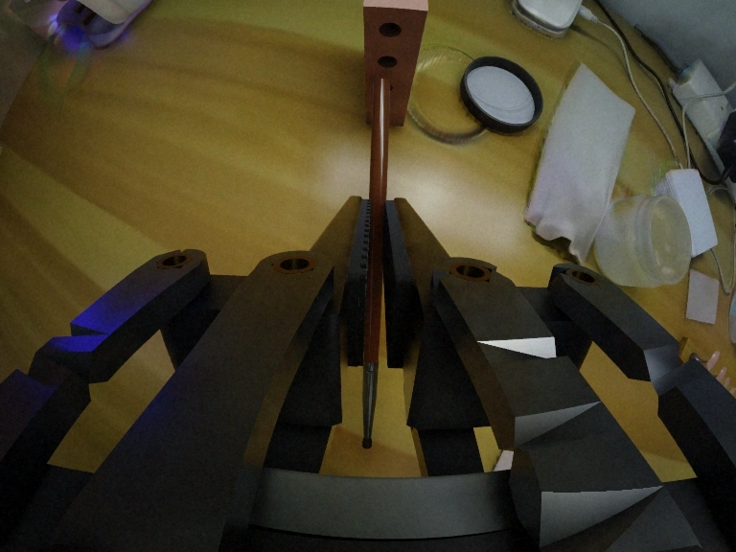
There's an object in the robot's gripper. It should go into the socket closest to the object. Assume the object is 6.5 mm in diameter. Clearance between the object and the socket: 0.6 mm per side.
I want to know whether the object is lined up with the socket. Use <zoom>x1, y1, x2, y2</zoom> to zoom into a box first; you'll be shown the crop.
<zoom>330, 40, 440, 150</zoom>
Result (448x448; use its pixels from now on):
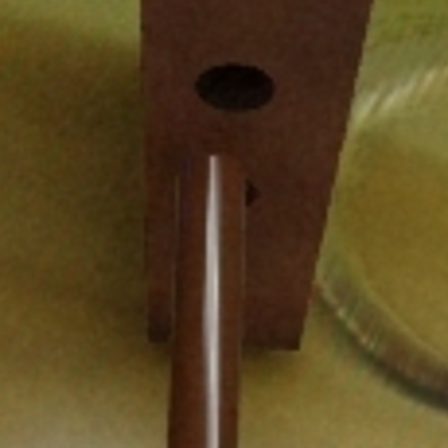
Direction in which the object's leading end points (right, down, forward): [0.04, -0.99, -0.11]
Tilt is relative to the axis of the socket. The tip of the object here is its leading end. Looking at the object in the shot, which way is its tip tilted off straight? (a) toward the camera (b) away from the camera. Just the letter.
a
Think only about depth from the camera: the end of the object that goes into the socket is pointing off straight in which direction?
Toward the camera
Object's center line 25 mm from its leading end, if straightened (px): x=200, y=385
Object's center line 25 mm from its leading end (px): x=204, y=399
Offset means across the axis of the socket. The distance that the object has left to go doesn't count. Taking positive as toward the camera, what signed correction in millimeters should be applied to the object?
+2.6 mm
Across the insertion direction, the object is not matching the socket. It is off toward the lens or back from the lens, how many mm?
Back from the lens, 2.6 mm.
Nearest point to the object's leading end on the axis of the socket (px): x=232, y=149
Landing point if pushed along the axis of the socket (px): x=215, y=103
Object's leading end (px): x=212, y=164
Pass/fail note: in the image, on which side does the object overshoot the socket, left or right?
Left
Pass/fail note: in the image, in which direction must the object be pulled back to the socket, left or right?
Right
